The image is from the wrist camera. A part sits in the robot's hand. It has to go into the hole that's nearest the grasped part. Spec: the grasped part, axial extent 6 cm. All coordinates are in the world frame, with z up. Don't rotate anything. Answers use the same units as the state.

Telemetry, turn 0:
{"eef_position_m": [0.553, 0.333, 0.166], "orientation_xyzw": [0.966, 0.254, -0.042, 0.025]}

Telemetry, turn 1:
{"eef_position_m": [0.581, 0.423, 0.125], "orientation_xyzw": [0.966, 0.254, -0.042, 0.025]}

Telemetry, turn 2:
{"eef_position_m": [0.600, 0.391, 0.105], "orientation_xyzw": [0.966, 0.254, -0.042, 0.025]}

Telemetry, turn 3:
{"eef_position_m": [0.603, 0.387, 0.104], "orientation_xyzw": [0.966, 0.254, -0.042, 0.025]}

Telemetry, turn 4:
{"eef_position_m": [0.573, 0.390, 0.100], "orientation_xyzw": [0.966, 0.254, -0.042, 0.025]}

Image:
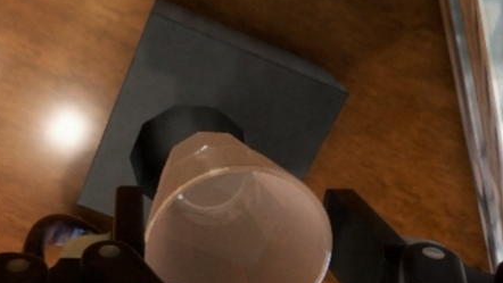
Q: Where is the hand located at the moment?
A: [0.573, 0.390, 0.100]
